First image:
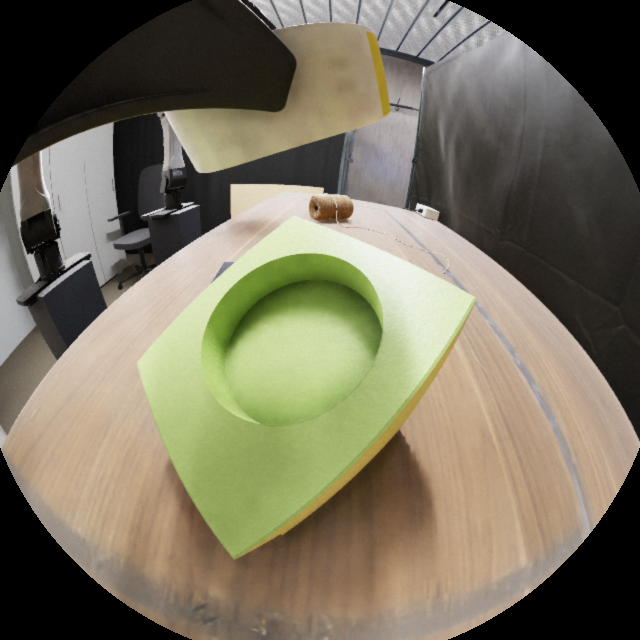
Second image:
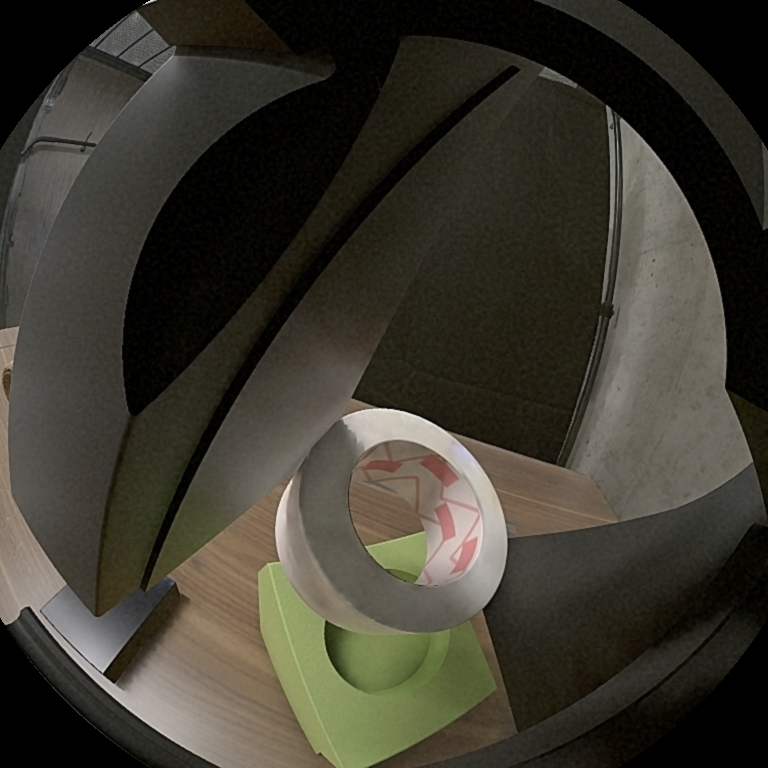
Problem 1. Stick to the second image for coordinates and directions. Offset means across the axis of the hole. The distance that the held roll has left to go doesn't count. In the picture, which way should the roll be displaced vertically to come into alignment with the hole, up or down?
Down
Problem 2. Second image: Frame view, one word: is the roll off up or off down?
up
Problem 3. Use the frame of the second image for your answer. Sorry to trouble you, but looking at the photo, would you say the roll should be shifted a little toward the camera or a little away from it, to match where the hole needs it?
away
